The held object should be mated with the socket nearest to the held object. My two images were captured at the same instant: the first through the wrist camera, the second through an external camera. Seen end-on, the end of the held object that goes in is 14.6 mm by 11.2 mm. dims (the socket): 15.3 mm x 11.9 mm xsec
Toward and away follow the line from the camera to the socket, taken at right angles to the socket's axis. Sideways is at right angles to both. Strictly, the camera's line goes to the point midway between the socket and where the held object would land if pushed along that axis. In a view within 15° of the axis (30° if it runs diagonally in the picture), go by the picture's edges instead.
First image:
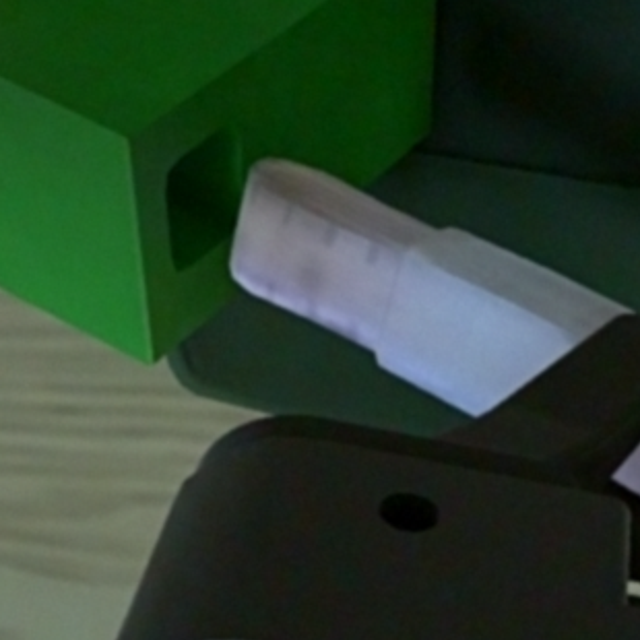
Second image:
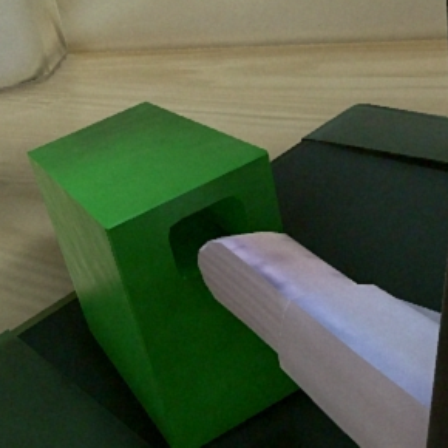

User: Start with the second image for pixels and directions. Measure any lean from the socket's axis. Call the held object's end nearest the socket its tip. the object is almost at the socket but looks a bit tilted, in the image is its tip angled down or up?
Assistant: its tip is angled up.
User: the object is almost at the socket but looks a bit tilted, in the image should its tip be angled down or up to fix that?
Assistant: its tip should be angled down.
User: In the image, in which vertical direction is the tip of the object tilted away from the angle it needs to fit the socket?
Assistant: Up
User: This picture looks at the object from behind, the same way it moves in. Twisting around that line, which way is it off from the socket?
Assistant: Clockwise.
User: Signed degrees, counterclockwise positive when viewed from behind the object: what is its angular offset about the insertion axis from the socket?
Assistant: -19
